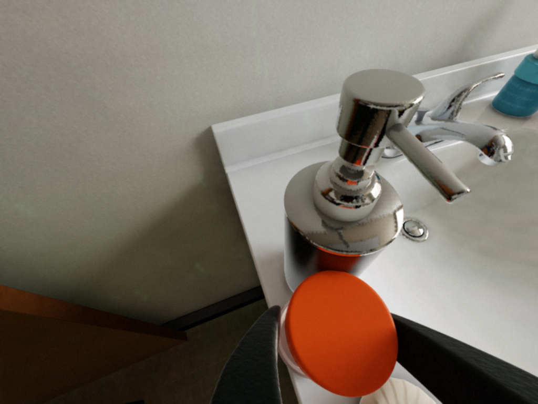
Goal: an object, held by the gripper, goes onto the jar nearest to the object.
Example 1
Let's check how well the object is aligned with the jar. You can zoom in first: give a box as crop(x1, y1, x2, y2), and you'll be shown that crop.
crop(220, 214, 410, 404)
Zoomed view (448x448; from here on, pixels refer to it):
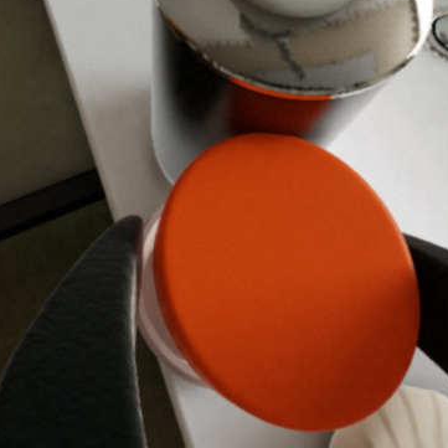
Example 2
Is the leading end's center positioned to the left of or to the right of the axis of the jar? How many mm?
8.1 mm right
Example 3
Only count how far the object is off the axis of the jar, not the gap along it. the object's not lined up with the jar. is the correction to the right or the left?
to the left
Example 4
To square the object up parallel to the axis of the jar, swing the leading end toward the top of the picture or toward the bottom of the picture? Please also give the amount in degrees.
0°
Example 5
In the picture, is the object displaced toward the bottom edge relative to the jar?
Yes
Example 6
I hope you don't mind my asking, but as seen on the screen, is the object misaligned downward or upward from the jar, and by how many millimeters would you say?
Downward, 1.2 mm
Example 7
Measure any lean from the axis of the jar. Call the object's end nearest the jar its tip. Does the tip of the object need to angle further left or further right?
Further right
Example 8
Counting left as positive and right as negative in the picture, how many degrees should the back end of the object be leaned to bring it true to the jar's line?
3°
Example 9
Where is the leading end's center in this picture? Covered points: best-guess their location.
(266, 267)
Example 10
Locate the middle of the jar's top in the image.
(216, 276)
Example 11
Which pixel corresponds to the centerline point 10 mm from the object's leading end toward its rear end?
(277, 263)
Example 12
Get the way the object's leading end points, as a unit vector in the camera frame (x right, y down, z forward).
[0.00, 0.59, 0.81]
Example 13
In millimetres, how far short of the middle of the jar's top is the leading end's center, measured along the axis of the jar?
Hard to tell from nearly end-on: probably 22 to 41 mm. A look from the side would settle it.
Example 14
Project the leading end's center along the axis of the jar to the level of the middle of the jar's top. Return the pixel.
(244, 281)
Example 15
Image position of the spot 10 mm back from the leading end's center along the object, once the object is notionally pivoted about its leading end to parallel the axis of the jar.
(274, 262)
